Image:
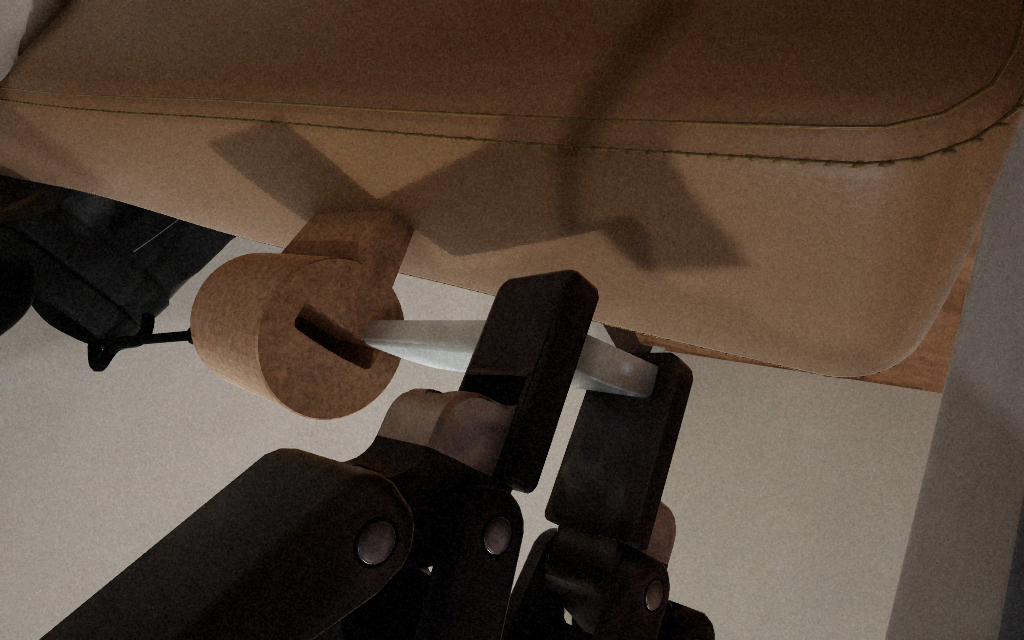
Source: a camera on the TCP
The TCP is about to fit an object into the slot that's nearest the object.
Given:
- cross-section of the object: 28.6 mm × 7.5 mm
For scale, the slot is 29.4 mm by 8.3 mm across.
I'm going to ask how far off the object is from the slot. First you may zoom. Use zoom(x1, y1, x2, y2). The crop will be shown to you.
zoom(100, 90, 650, 640)
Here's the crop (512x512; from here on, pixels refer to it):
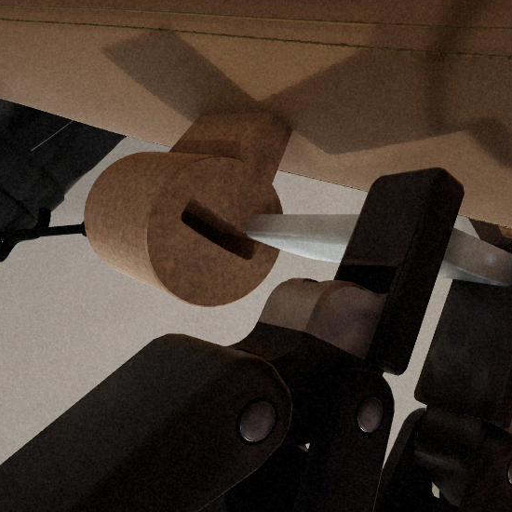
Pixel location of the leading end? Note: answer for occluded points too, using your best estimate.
(285, 239)
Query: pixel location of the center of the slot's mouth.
(221, 232)
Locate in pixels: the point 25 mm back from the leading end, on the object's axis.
(320, 242)
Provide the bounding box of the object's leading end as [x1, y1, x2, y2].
[246, 216, 322, 259]
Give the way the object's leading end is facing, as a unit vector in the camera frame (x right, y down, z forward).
[-0.57, 0.00, 0.82]
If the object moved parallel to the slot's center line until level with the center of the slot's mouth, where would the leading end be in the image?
(274, 236)
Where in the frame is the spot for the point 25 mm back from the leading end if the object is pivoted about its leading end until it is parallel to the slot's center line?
(333, 250)
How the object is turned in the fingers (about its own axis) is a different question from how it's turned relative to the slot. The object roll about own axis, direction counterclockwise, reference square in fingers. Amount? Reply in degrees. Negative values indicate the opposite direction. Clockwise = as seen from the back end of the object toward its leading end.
9.9
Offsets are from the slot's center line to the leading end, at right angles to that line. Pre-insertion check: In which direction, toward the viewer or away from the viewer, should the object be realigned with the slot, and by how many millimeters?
Toward the viewer, 20 mm
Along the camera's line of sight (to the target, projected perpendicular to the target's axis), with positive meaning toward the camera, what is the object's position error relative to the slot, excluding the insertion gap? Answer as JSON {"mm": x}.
{"mm": -20}
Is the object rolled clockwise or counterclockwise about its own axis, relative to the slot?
Counterclockwise
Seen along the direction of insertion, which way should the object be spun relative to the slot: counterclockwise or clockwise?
It should be spun clockwise.
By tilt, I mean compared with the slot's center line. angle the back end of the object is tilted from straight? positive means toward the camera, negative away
+12.3°
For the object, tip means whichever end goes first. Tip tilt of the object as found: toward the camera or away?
As found, the tip is tilted 12.3° away from the camera.
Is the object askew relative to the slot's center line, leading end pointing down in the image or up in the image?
Down
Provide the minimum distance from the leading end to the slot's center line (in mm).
20
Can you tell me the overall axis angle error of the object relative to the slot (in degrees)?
12.7
